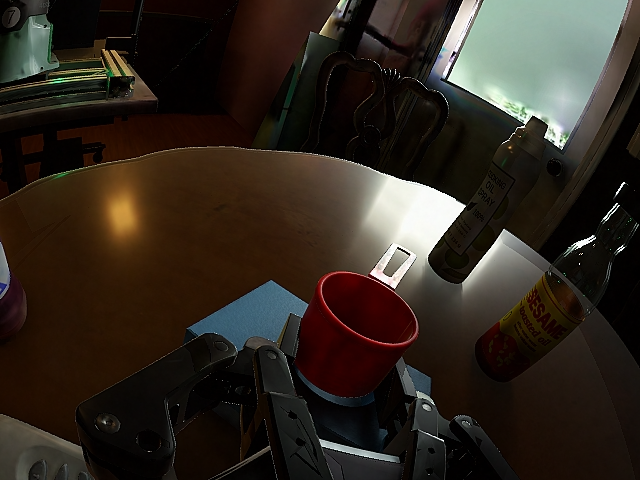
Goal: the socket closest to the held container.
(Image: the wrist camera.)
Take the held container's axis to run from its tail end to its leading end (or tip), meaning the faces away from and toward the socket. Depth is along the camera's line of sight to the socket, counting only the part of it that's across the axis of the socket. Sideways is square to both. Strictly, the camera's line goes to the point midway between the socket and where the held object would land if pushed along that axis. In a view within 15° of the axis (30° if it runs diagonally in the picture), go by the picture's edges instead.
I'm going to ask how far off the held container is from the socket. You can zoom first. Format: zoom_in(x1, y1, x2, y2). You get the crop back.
zoom_in(230, 230, 470, 470)
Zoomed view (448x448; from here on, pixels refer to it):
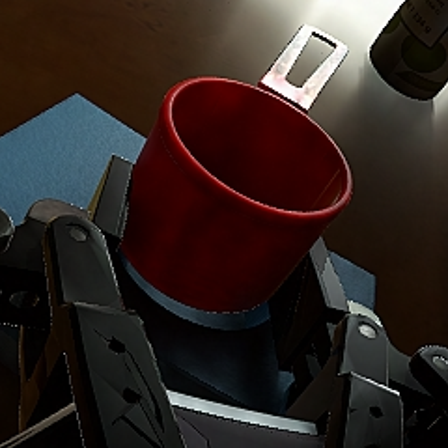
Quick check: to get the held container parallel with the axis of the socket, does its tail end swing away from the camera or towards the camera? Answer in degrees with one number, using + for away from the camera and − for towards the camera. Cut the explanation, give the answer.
6
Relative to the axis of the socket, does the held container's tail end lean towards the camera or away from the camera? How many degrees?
6° towards
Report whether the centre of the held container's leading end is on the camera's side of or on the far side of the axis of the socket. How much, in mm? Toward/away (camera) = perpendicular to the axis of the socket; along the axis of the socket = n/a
7.5 mm to the camera's side
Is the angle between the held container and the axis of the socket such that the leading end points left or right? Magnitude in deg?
1° right
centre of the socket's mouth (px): (201, 254)
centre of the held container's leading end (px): (200, 239)
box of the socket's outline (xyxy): [112, 190, 282, 329]
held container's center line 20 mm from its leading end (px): (232, 188)
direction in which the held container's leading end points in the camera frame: [-0.37, 0.84, 0.40]
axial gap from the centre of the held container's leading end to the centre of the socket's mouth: 9.9 mm
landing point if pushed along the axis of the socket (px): (184, 262)
